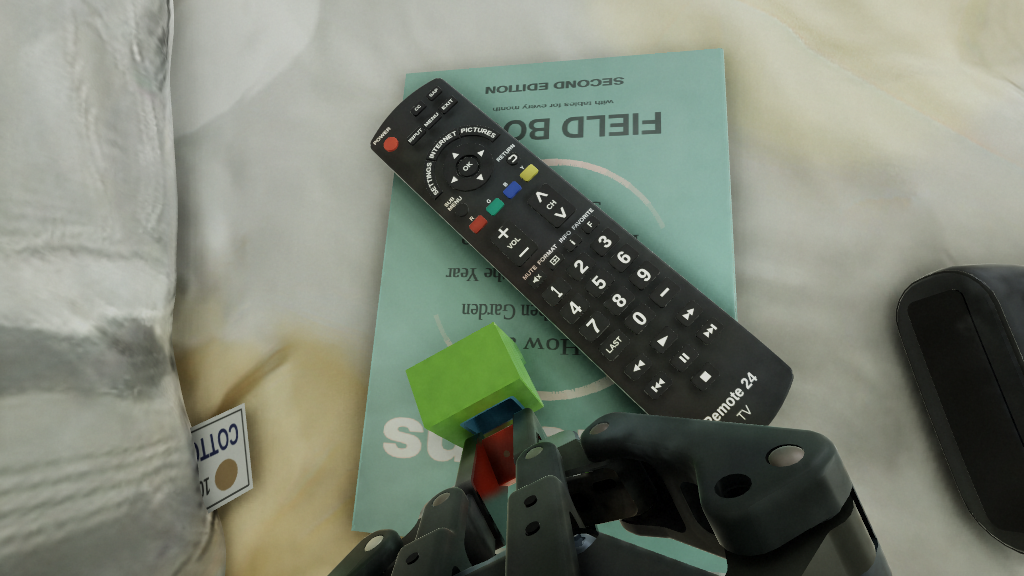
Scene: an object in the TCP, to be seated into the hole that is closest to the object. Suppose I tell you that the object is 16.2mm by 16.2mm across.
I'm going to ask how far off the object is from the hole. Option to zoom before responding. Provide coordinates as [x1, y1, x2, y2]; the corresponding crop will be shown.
[440, 360, 570, 490]
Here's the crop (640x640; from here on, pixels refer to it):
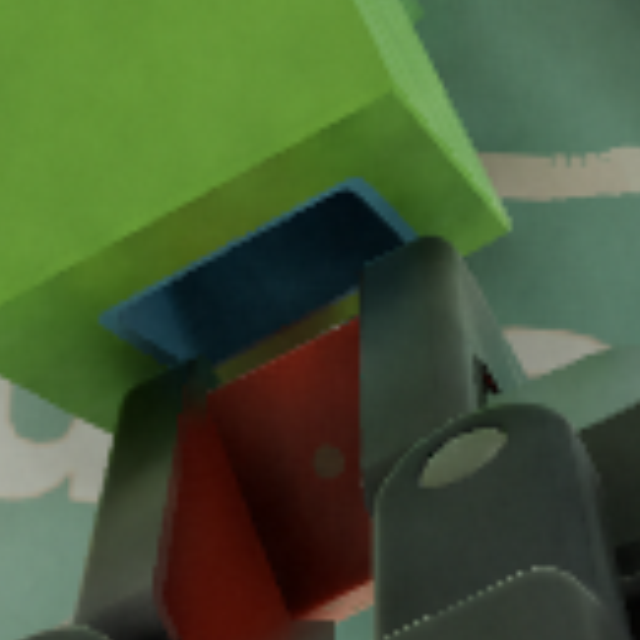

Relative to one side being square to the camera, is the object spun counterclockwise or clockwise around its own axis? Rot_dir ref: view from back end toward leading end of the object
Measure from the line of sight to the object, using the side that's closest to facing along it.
Counterclockwise

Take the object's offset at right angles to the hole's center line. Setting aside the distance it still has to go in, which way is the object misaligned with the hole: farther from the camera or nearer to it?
Farther

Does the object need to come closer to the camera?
Yes.

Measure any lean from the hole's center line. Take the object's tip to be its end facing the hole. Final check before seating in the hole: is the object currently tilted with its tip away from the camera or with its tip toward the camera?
It is tilted with its tip 8° toward the camera.

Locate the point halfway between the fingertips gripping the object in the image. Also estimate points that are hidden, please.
(345, 429)

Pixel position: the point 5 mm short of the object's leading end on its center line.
(337, 427)

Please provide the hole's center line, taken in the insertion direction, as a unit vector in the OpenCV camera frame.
[-0.40, -0.74, 0.54]

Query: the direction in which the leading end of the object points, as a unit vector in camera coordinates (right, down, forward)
[-0.40, -0.81, 0.43]

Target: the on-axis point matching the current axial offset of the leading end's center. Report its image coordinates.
(290, 330)

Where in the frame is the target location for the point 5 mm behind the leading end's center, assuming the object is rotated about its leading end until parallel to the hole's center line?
(336, 425)

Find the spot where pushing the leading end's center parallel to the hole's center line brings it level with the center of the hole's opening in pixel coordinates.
(289, 315)
